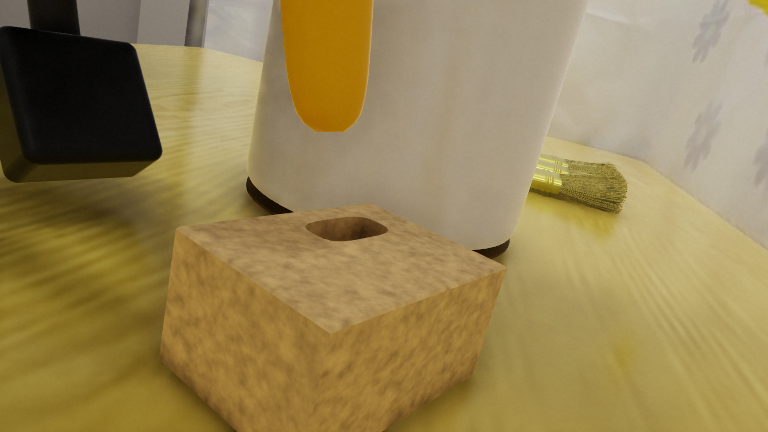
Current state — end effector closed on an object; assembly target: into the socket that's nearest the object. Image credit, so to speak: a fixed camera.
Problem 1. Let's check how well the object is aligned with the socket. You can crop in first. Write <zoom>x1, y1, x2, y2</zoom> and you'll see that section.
<zoom>150, 30, 500, 380</zoom>
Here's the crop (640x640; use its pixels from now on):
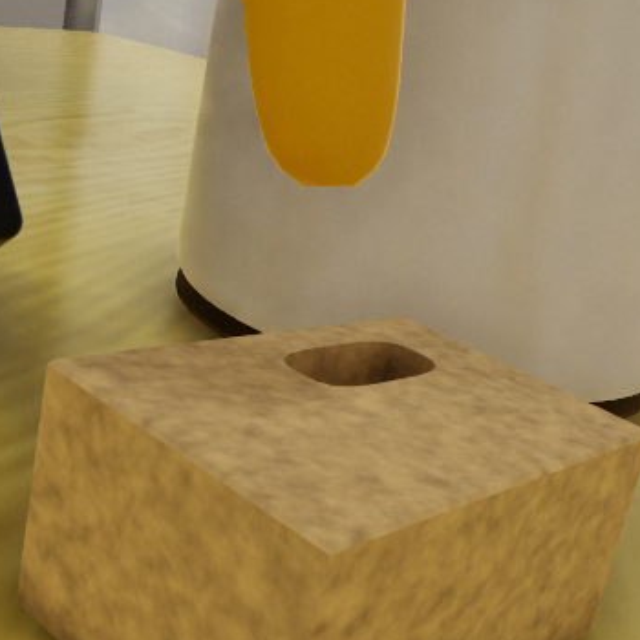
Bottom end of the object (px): (328, 186)
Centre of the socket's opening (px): (362, 362)
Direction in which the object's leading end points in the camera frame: [0.00, 0.99, 0.14]
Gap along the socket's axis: 0.0232 m
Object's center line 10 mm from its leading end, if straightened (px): (347, 95)
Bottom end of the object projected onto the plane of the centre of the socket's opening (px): (289, 379)
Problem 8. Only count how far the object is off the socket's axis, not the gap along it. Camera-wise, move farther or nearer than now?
Farther
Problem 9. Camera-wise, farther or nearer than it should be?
Nearer
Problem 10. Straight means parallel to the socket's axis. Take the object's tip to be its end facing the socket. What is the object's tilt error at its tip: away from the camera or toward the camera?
The tip is off by 10.1° toward the camera.
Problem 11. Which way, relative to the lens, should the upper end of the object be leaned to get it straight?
Toward the lens
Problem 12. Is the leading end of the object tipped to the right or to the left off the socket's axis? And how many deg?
12.6 degrees right
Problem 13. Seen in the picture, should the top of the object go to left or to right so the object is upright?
right
